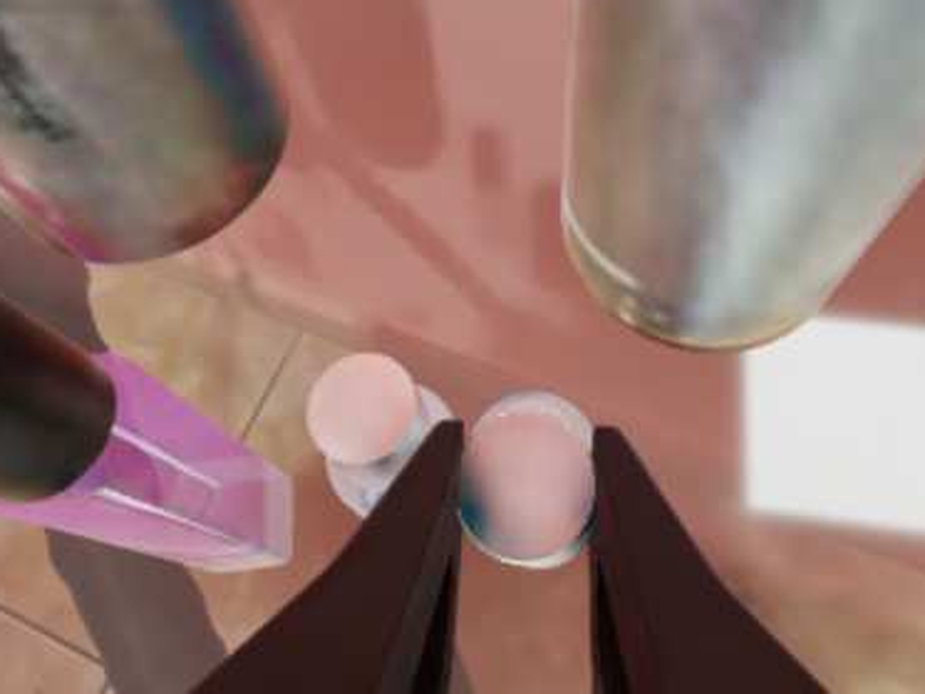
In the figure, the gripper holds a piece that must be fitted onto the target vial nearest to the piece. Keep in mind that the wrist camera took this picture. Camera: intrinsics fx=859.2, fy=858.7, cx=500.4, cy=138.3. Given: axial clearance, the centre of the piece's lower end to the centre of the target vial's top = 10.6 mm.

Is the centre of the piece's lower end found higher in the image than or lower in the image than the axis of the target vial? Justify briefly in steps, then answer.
Lower end at (538, 501), target vial at (532, 437)
Gap along the axis ≈ 10.6 mm
Pushed straight on, it lands at (538, 511)
Its miss has a component of 74.2 px toward the bottom of the picture
Scale that way ≈ 6.98 px/mm
Offset = 74.2 / 6.98 = 10.6 mm
Answer: lower
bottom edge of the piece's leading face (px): (540, 568)
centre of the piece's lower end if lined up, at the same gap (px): (531, 422)
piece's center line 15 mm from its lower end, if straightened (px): (538, 483)
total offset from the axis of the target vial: 10.7 mm
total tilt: 5°
